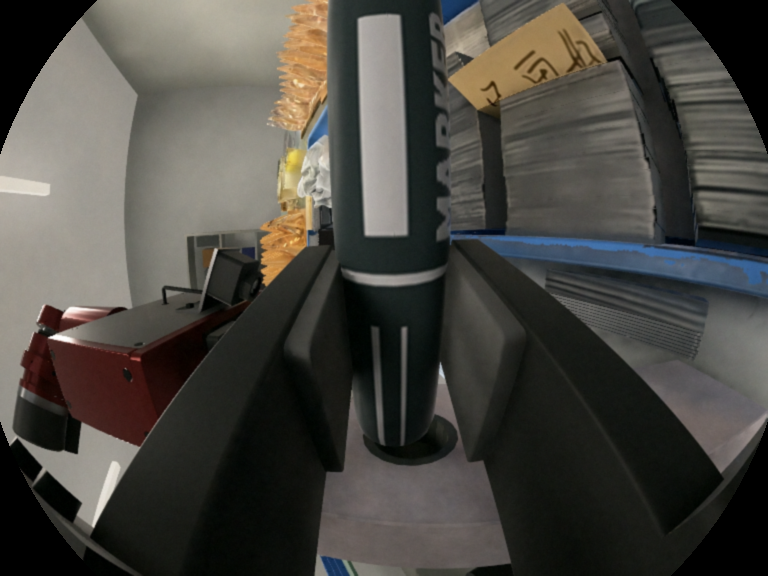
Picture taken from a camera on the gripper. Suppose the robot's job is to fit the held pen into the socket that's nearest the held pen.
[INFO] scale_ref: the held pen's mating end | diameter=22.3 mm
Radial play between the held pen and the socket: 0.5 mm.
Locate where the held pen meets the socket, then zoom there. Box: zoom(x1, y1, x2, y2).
zoom(140, 100, 610, 570)
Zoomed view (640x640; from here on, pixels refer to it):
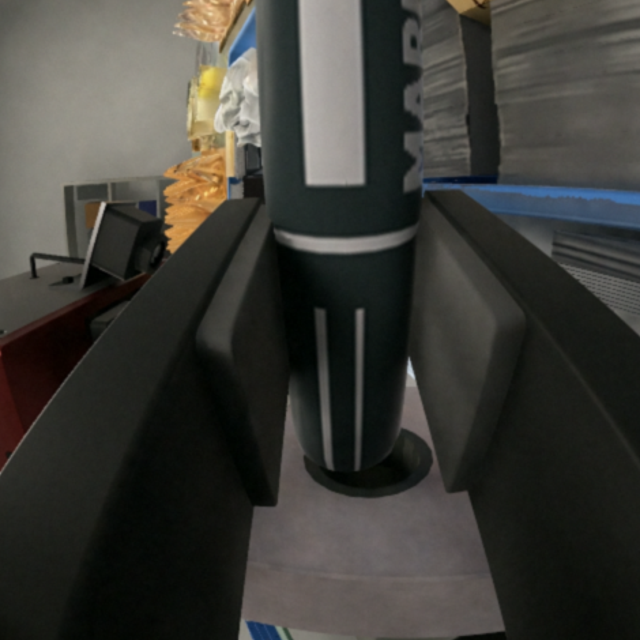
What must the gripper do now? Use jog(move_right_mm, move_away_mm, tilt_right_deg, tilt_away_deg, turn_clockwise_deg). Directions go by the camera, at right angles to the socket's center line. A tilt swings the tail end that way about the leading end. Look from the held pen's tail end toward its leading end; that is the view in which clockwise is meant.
jog(4.7, 2.1, 0, 15, 0)
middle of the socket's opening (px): (368,455)
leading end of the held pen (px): (347,433)
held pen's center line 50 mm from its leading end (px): (343,200)
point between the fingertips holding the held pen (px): (346,273)
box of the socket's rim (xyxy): [316, 428, 420, 488]
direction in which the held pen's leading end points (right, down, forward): [0.03, 0.93, 0.37]
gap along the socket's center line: 7.6 mm
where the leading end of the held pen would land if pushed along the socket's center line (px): (347,460)
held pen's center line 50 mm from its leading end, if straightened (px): (343,193)
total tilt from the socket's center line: 15 degrees
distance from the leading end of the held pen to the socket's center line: 5.2 mm
